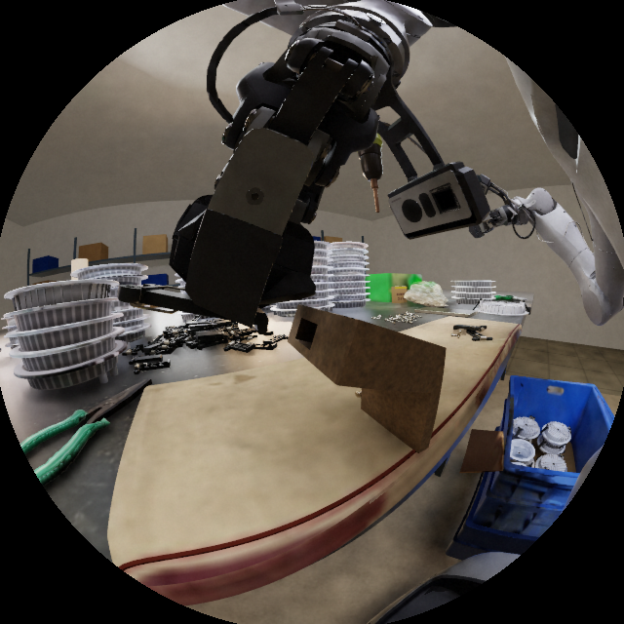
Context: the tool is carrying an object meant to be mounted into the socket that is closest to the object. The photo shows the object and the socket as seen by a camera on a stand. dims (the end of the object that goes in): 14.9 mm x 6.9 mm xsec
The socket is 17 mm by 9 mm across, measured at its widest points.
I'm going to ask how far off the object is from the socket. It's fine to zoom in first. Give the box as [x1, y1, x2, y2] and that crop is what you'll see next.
[110, 170, 400, 460]
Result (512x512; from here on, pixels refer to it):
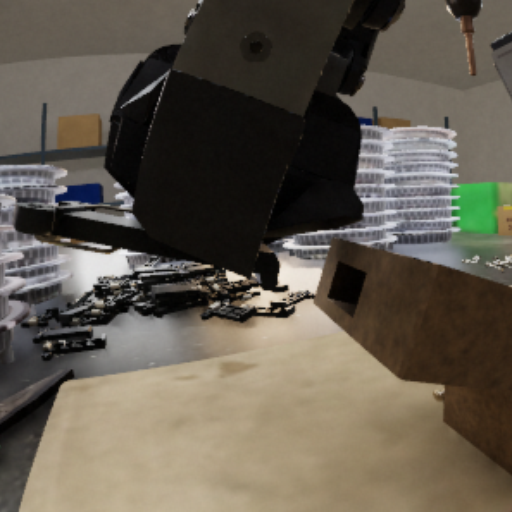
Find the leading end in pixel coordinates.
(273, 266)
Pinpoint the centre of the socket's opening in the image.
(345, 286)
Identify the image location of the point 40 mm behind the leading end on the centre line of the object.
(77, 230)
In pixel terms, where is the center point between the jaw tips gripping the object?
(198, 252)
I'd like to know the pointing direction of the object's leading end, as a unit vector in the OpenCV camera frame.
[0.91, 0.18, 0.37]
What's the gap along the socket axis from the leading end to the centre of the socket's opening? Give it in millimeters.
15.7 mm
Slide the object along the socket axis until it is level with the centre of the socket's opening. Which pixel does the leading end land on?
(344, 285)
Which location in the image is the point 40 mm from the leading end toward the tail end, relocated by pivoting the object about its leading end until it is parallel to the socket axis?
(80, 211)
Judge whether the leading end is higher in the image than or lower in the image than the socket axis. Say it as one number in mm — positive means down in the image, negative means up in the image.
-0.2
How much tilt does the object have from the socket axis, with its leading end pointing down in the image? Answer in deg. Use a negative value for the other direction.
-5
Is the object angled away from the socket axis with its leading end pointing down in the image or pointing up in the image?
Up
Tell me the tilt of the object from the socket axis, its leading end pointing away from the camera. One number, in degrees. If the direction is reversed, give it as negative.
-1
